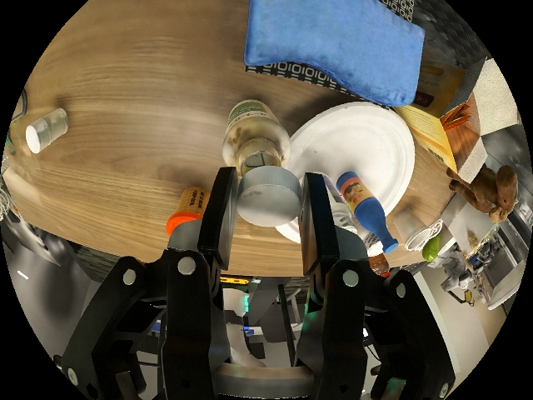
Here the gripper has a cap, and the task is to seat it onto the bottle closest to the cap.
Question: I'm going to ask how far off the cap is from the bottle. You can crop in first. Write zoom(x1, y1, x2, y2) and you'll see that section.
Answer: zoom(200, 120, 320, 240)
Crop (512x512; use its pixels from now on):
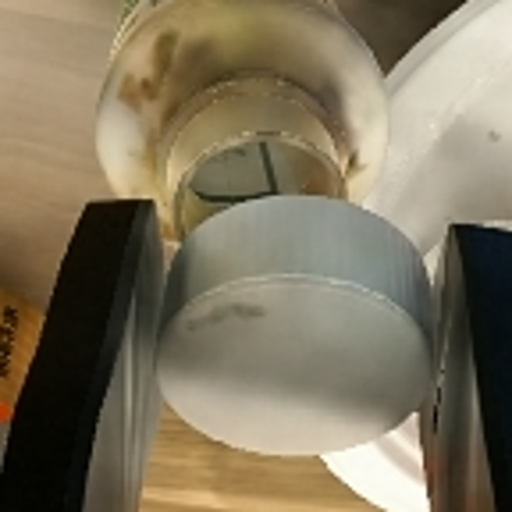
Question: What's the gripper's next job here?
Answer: Swing the cap's tail end 11.3 degrees right and 6.3 degrees to the near side, pivoting on its leading end. Move the cap 1.9 mm left and 1.1 mm to the near side. Then slide it straight on.
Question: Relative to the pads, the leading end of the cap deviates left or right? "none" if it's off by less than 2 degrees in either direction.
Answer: none
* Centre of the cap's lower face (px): x=297, y=297
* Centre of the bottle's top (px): x=261, y=212
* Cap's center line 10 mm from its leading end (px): x=294, y=372
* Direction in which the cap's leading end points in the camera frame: [0.05, -0.75, 0.66]
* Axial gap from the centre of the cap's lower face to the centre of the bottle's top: 15.9 mm
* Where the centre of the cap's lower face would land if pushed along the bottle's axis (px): x=278, y=217
